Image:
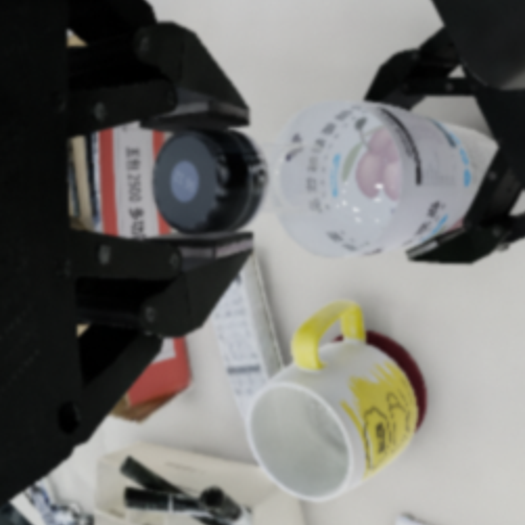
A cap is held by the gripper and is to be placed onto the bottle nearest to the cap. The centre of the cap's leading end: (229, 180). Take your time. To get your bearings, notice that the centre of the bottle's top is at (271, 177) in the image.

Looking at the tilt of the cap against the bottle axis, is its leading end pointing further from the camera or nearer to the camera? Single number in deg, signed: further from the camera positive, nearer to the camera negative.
3
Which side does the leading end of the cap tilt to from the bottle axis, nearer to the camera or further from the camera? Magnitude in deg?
further, 3°
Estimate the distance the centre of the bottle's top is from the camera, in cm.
20.0 cm
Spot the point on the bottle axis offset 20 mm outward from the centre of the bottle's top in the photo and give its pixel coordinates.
(232, 177)
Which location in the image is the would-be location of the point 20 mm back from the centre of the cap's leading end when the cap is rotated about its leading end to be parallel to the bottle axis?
(182, 181)
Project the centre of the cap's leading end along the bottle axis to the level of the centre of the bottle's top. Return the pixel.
(275, 180)
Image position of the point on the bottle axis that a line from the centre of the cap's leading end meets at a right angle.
(225, 177)
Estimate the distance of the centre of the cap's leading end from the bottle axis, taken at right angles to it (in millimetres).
1.9 mm
